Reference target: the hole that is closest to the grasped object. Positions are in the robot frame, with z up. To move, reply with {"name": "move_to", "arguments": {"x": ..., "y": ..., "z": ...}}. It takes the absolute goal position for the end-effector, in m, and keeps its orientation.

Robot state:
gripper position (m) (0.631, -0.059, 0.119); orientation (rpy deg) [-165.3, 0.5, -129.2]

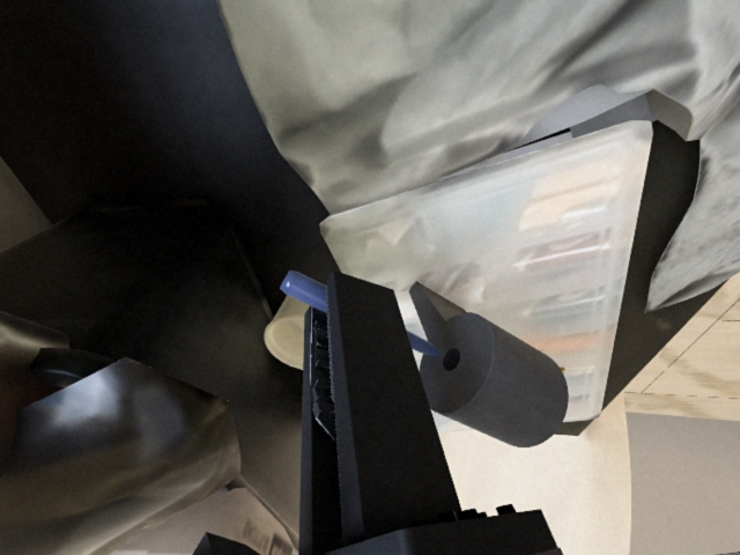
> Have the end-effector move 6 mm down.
{"name": "move_to", "arguments": {"x": 0.631, "y": -0.059, "z": 0.113}}
